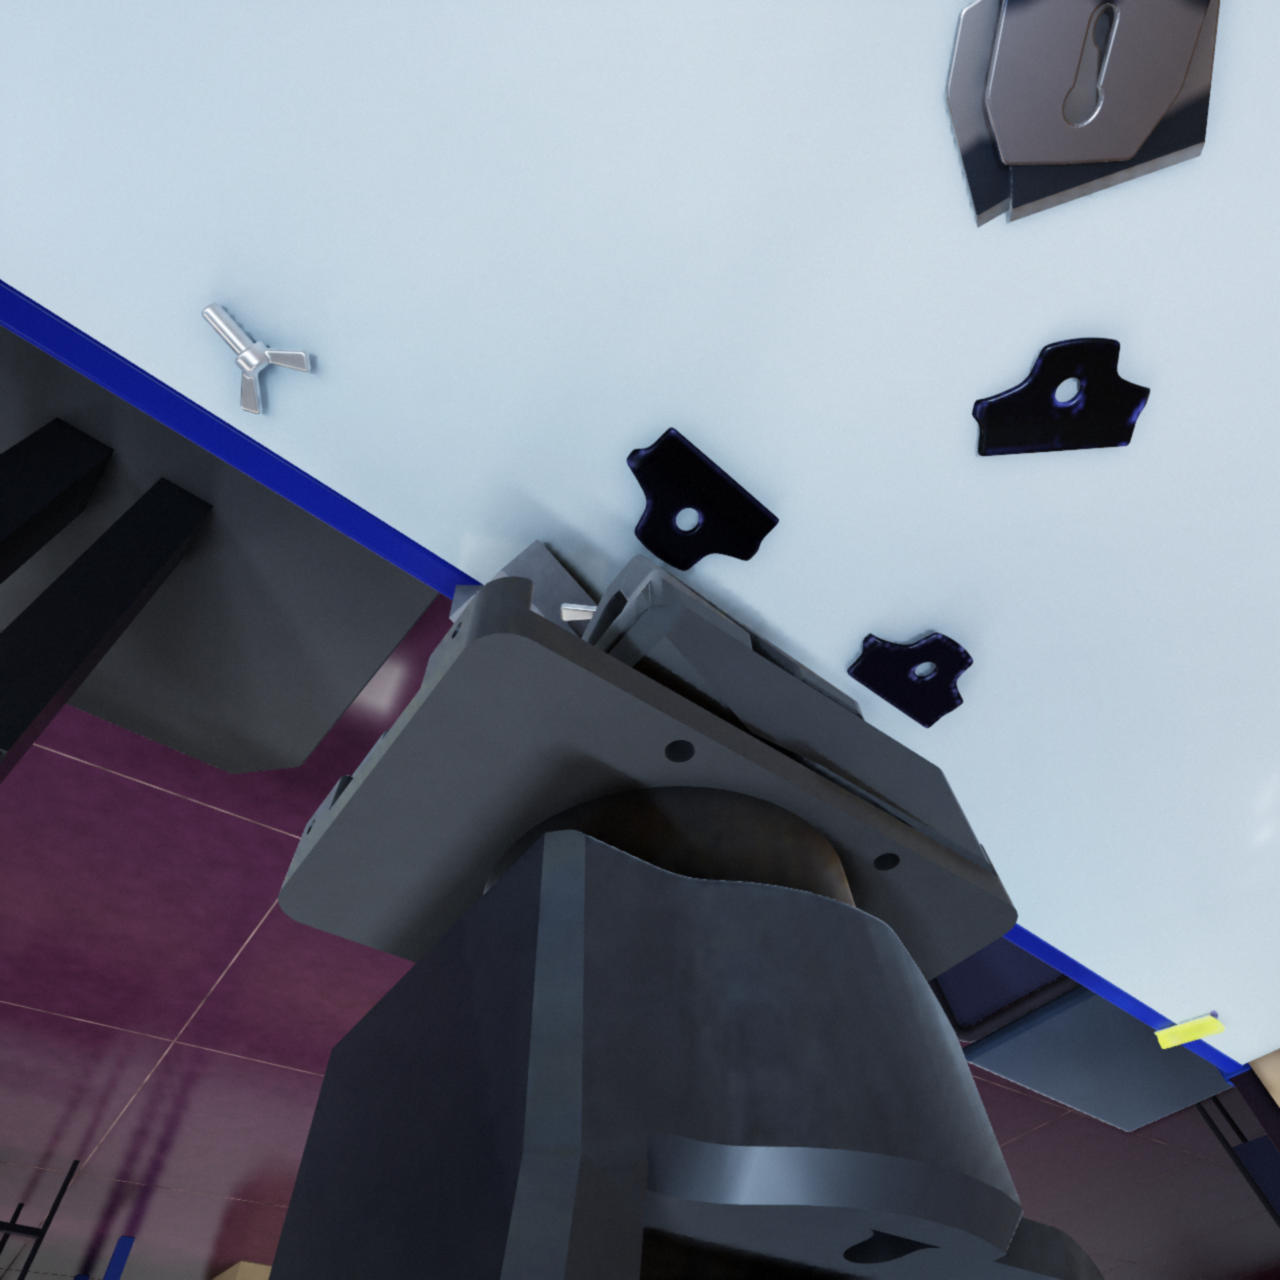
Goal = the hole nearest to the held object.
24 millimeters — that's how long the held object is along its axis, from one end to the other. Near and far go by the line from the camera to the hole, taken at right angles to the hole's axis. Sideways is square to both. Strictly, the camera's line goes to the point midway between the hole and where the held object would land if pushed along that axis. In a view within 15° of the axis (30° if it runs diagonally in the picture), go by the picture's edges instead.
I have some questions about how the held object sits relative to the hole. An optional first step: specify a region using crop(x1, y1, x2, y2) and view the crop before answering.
crop(480, 550, 660, 730)
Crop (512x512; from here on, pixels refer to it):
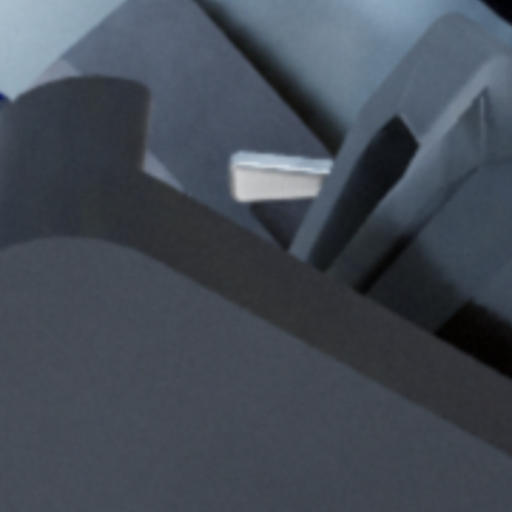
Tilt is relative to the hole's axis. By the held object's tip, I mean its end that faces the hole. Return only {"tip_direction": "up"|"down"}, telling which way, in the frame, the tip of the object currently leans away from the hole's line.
{"tip_direction": "down"}
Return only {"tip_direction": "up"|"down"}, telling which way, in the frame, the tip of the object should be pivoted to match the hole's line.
{"tip_direction": "up"}
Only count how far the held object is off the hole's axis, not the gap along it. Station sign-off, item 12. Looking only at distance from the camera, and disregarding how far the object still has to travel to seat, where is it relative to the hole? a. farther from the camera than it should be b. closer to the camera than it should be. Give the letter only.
b
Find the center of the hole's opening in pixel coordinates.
[348, 277]
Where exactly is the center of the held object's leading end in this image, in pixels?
[314, 248]
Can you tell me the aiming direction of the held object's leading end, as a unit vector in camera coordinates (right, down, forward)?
[-0.60, 0.55, 0.58]
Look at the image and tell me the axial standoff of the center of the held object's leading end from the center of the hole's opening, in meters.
0.003 m
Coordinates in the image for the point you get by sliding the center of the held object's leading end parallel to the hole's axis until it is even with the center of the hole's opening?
[296, 261]
